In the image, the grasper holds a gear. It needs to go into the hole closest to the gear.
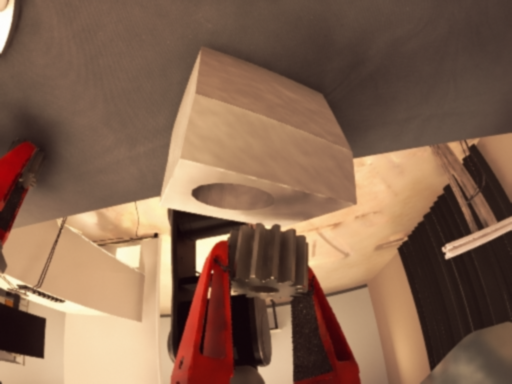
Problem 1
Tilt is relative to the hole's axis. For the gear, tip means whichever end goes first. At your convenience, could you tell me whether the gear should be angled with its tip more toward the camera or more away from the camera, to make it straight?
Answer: Toward

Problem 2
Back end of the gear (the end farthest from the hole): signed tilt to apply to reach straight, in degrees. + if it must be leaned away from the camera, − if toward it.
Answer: 17°

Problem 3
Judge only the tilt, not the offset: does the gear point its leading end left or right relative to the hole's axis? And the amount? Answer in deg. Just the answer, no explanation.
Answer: right, 3°

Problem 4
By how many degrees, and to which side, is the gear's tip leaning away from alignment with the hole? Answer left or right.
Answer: 3 degrees, right

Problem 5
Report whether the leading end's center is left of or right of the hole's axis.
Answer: right

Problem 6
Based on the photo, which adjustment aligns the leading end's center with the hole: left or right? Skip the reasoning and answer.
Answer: left

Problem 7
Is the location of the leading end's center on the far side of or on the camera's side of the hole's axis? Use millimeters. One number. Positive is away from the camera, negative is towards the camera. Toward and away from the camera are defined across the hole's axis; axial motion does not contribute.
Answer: 8.1

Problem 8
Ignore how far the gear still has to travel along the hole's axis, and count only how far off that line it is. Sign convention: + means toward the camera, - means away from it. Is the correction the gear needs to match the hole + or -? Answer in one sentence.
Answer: The correction is +.
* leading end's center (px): [267, 242]
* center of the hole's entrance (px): [233, 198]
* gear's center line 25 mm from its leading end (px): [263, 289]
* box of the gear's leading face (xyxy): [227, 222, 308, 257]
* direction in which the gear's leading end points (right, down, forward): [0.10, -0.80, 0.59]
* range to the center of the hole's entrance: 12.8 cm
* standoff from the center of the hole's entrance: 19.9 mm
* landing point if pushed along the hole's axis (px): [269, 206]
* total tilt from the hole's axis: 17°
